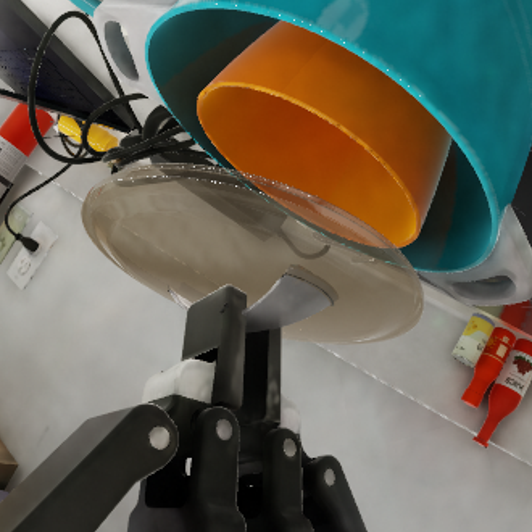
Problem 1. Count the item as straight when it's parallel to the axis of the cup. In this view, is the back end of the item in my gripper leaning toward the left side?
No
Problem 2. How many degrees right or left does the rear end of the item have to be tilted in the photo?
14° left.
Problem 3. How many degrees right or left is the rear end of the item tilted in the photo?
14° right.
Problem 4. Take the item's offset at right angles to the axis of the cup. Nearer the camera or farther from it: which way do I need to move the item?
Nearer the camera.
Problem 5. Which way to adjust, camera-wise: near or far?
Near.
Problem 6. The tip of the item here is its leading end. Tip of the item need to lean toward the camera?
Yes
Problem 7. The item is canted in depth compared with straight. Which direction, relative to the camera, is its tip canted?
Away from the camera
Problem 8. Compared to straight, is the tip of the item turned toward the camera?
No
